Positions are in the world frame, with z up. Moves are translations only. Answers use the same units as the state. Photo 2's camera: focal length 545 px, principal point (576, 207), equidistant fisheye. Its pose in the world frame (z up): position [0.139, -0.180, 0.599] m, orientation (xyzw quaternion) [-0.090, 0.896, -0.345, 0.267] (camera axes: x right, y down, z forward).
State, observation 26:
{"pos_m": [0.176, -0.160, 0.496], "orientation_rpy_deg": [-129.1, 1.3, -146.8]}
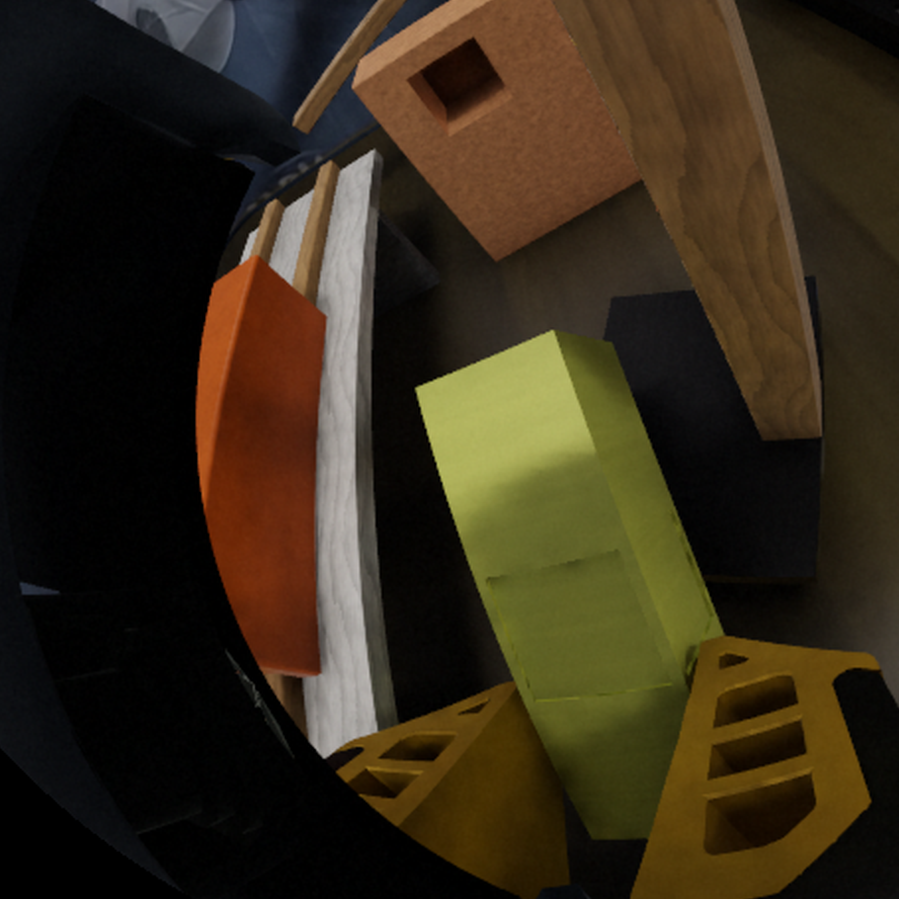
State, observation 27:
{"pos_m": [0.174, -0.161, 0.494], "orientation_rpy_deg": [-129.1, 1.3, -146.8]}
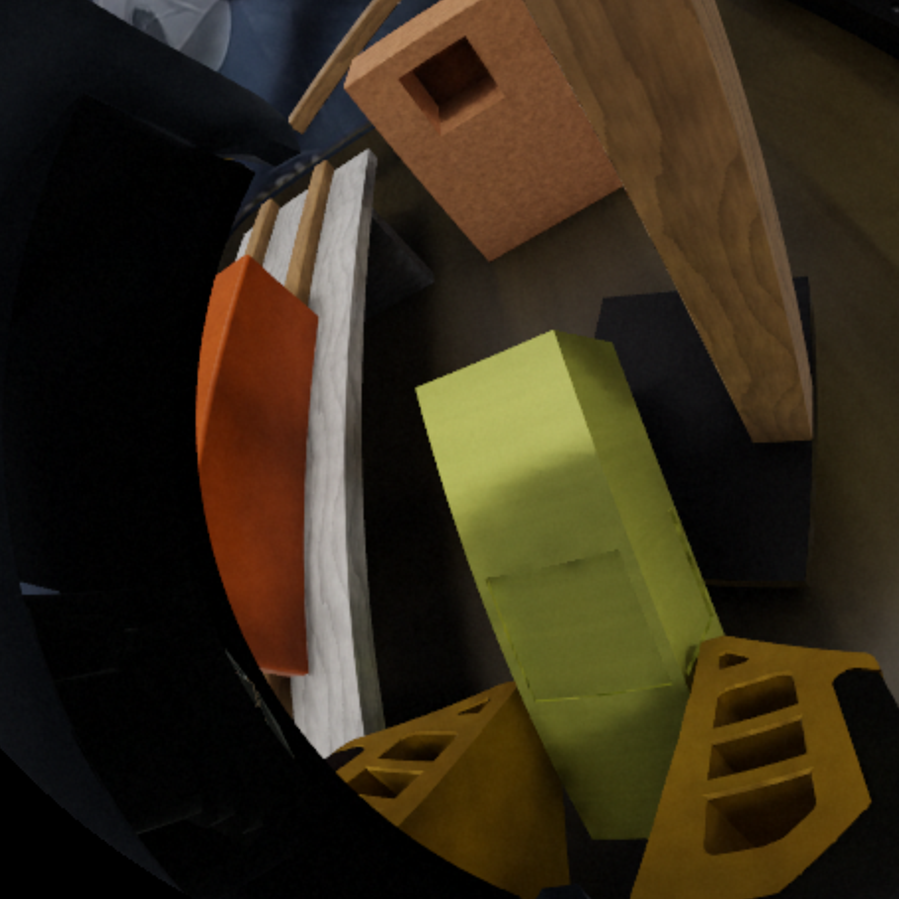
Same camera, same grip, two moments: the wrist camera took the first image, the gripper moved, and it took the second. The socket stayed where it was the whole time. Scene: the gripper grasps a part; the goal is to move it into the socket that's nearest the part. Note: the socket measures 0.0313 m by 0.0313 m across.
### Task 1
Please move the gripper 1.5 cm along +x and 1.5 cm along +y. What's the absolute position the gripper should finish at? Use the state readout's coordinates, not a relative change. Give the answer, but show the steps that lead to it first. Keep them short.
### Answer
Now at [0.174, -0.161, 0.494]
Move by [0.015, 0.015, 0.000]
x: 0.174 + 0.015 = 0.189
y: -0.161 + 0.015 = -0.146
z: 0.494 + 0.000 = 0.494
Final answer: [0.189, -0.146, 0.494]
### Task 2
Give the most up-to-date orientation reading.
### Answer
[-129.1, 1.3, -146.8]
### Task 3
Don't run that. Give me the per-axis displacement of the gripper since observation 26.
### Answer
[-0.002, -0.001, -0.002]
